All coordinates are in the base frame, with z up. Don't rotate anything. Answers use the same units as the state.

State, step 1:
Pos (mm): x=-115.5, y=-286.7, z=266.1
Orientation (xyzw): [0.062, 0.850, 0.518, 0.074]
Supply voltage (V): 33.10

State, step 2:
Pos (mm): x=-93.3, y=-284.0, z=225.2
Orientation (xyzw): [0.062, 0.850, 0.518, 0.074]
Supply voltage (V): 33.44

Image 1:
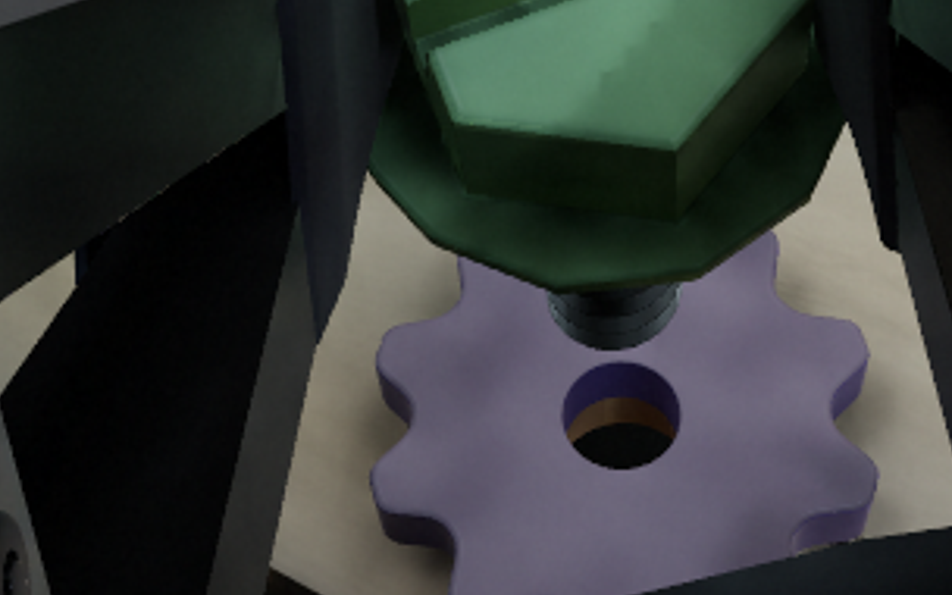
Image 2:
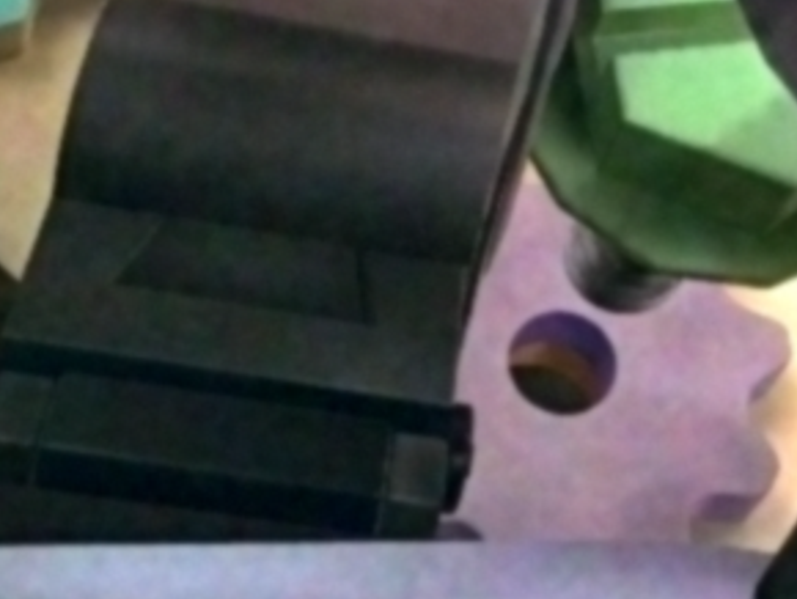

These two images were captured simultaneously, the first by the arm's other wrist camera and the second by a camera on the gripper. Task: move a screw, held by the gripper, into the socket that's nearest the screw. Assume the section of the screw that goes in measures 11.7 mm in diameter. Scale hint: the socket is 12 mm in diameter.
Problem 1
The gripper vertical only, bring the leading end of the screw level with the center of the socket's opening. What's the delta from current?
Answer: x=0.0, y=0.0, z=-34.8
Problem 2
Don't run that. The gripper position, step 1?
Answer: x=-115.5, y=-286.7, z=266.1
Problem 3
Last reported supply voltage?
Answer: 33.44 V
